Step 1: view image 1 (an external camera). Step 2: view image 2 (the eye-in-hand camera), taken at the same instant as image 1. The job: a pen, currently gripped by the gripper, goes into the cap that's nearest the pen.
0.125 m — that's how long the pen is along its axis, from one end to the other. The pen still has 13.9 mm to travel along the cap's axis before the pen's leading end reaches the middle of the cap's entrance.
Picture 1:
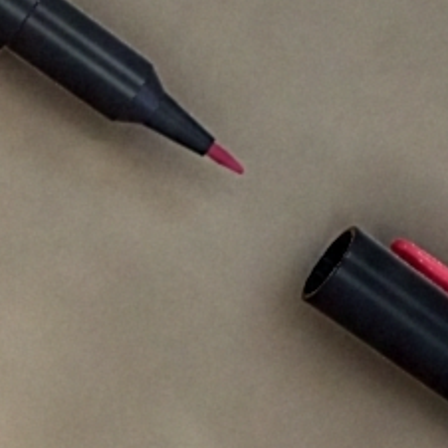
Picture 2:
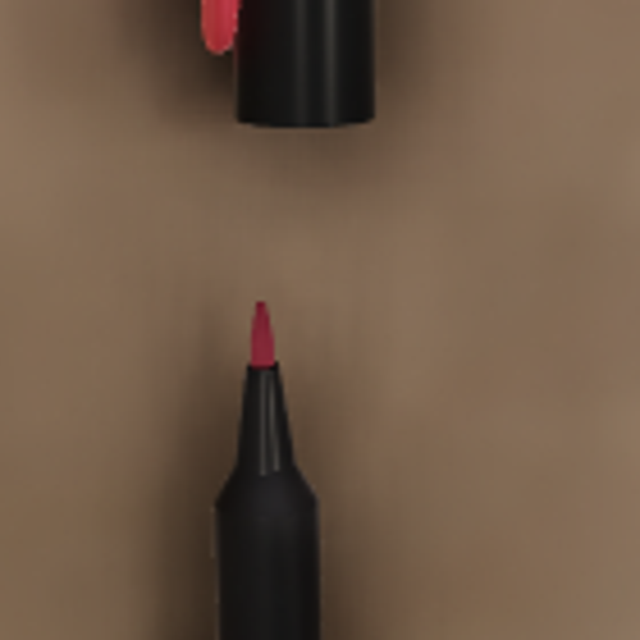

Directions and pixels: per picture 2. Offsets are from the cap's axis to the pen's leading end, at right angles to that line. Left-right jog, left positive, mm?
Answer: -4 mm
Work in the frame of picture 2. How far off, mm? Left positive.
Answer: 4 mm
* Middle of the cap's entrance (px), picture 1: [328, 262]
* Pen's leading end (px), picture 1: [244, 172]
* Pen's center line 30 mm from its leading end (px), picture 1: [34, 22]
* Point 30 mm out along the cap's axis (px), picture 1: [121, 113]
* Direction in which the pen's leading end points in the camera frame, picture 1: [0.79, 0.57, 0.22]
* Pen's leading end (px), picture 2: [260, 300]
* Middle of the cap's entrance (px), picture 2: [305, 119]
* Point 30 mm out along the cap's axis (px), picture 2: [309, 498]
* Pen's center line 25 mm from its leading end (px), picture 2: [269, 603]
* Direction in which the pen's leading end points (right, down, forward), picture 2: [-0.02, -0.97, -0.24]
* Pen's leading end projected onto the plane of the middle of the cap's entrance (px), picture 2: [257, 120]
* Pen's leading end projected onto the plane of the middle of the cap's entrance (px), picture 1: [338, 241]
